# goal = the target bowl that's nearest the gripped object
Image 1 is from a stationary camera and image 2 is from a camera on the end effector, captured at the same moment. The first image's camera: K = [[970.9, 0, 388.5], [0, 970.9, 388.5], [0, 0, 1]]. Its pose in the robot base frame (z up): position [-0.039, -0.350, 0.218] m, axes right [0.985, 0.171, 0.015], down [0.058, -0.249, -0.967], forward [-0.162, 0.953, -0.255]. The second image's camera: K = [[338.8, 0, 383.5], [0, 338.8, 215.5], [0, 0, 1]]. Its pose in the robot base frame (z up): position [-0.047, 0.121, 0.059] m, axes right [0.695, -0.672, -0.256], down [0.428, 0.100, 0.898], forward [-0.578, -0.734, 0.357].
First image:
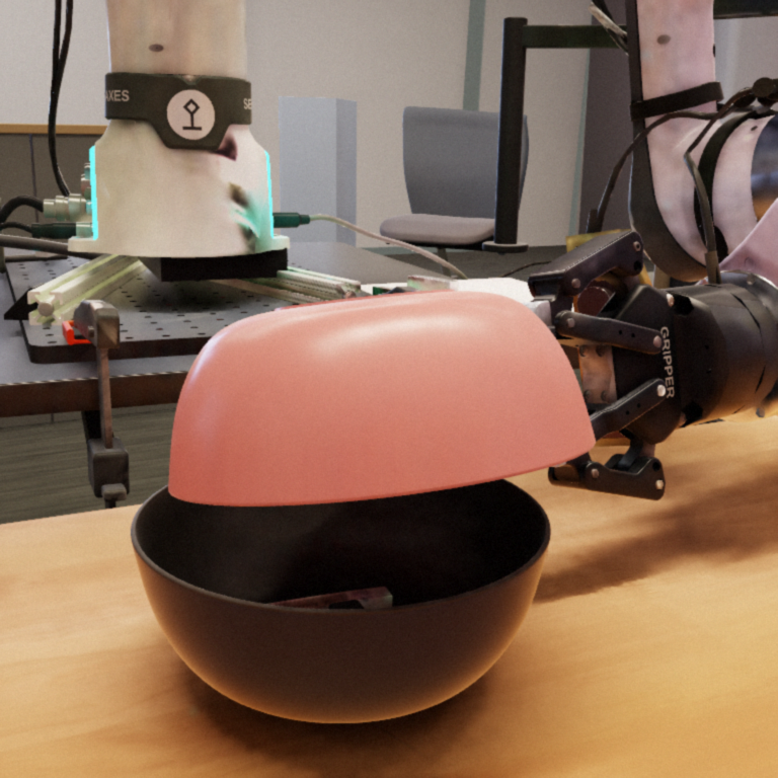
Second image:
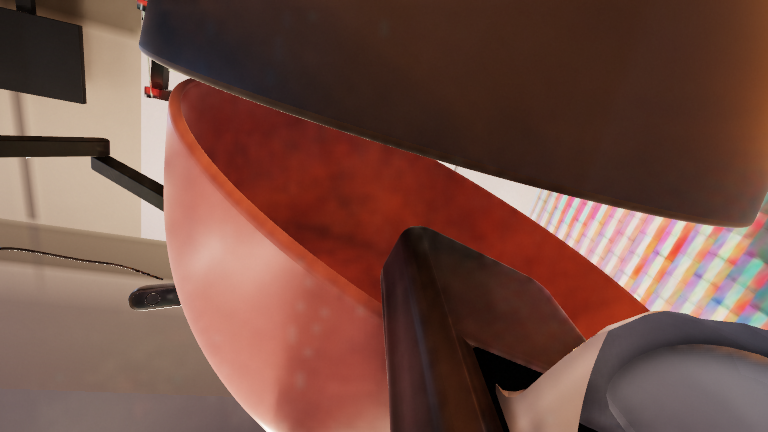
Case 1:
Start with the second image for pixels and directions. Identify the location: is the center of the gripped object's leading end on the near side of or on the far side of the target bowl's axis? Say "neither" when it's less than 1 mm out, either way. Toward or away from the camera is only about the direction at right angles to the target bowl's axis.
near side
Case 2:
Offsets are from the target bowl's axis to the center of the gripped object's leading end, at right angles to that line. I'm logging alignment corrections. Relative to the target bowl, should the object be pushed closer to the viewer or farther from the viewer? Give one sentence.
It should be pushed farther from the viewer.
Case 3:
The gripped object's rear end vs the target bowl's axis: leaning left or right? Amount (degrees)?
13° left
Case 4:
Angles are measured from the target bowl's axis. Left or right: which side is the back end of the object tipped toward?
Left
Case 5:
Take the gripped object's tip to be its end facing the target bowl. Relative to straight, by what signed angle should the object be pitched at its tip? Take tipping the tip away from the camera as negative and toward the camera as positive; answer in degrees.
+4°
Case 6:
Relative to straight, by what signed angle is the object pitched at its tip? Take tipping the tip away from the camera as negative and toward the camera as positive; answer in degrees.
-4°
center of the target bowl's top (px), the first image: (343, 513)
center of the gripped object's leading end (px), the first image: (382, 461)
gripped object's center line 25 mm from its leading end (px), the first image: (375, 400)
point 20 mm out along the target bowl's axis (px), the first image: (343, 467)
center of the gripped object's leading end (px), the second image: (448, 196)
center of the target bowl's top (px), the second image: (434, 118)
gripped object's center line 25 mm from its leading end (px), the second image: (413, 252)
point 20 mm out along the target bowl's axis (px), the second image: (418, 171)
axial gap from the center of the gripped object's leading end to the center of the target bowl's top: 23.4 mm
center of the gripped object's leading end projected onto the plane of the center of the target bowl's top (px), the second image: (471, 130)
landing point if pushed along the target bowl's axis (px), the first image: (381, 515)
